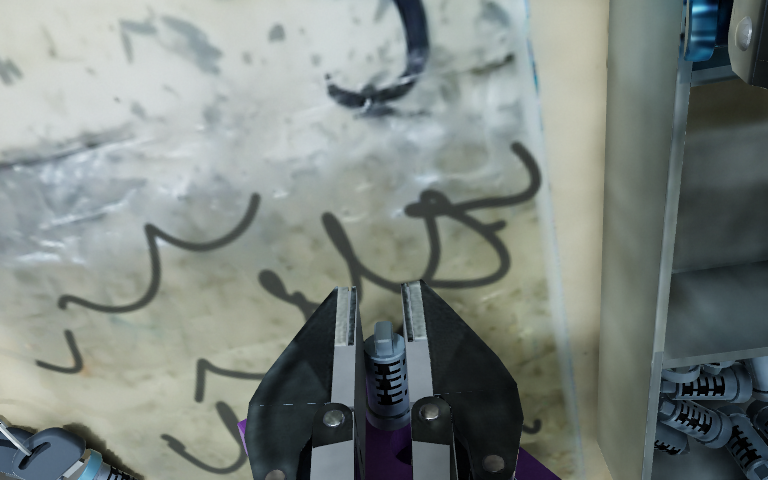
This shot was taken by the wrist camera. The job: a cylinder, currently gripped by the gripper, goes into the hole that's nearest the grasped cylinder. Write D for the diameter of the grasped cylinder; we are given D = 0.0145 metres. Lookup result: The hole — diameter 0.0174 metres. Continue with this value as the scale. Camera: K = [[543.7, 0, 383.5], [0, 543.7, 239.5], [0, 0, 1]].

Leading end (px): (390, 412)
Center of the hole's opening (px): (419, 441)
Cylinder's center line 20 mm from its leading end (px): (386, 361)
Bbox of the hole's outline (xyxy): [390, 419, 448, 466]
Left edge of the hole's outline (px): (390, 444)
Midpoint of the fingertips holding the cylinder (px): (382, 329)
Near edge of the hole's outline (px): (422, 466)
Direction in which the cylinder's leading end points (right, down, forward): [0.07, 0.88, 0.48]
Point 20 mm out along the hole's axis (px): (414, 391)
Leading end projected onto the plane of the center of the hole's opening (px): (392, 432)

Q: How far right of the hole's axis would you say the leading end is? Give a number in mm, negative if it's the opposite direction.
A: -7.6

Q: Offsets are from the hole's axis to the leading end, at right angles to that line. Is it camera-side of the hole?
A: No.
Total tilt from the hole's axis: 2°
